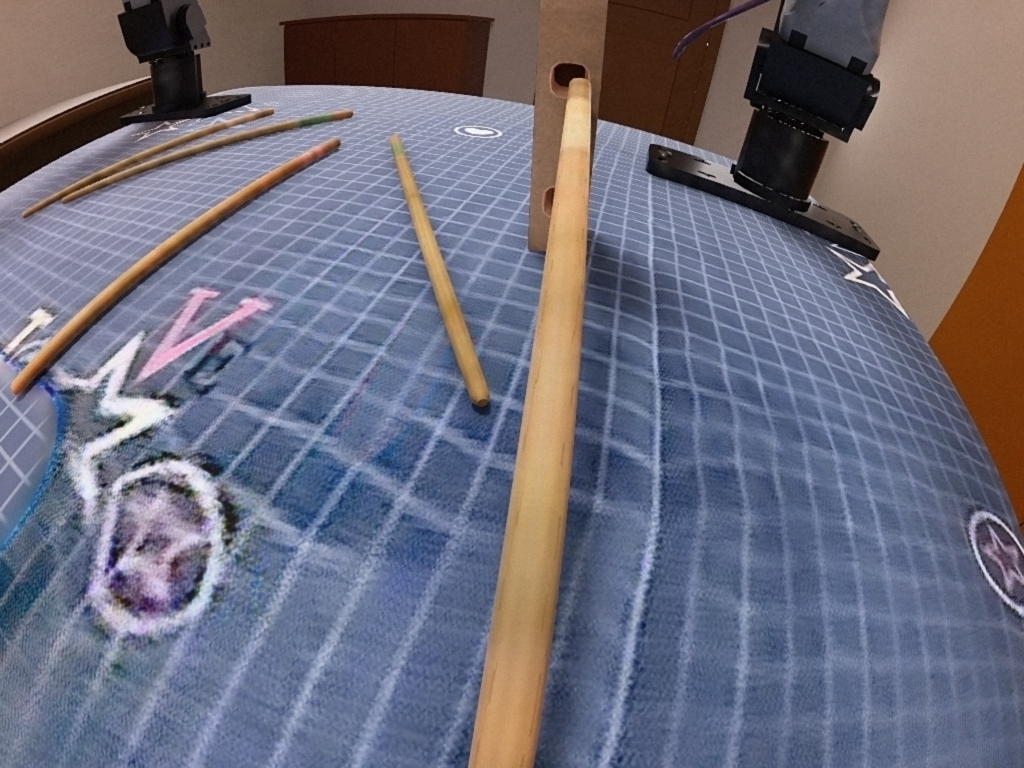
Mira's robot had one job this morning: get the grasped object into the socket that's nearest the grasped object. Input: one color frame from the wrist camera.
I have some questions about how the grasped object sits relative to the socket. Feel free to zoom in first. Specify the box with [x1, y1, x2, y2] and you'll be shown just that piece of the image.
[510, 20, 620, 130]
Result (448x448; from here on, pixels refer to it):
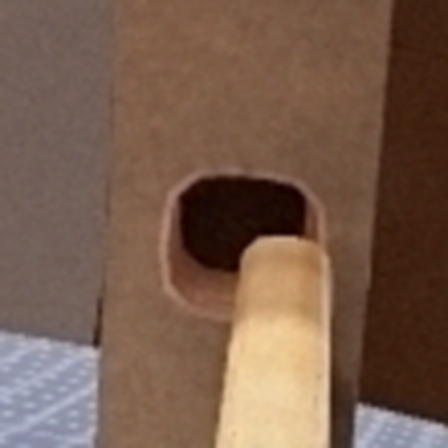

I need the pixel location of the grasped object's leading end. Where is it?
(285, 266)

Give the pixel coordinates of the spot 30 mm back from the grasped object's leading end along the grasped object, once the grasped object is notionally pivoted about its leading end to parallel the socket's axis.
(295, 317)

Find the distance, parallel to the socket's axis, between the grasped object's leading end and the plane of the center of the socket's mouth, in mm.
Hard to tell when looking along the axis: probably 4 to 22 mm. A look from the side would help.

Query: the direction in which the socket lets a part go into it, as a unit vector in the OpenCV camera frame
[0.11, -0.68, 0.72]

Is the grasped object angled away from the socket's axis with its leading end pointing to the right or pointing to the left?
right

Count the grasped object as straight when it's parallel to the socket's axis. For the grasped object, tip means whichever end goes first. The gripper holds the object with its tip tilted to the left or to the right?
The tip is tilted to the right.

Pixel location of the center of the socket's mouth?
(243, 246)

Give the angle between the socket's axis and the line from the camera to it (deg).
5.8°

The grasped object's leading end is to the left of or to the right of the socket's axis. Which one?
right

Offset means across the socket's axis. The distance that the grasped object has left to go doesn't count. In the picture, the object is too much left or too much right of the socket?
Too much right

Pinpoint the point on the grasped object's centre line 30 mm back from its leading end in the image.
(275, 410)

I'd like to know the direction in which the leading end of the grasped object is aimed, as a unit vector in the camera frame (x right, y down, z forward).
[0.14, -0.82, 0.55]

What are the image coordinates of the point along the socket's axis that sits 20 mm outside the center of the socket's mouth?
(243, 271)

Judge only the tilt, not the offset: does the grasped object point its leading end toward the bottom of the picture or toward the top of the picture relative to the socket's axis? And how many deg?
up, 12.8°

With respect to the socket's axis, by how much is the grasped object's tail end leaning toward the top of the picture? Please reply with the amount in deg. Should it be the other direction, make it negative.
-12.8

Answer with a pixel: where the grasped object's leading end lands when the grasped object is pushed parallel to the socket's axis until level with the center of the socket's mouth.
(281, 246)

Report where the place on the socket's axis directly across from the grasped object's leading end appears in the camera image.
(243, 266)

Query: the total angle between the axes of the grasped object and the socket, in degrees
12.9°
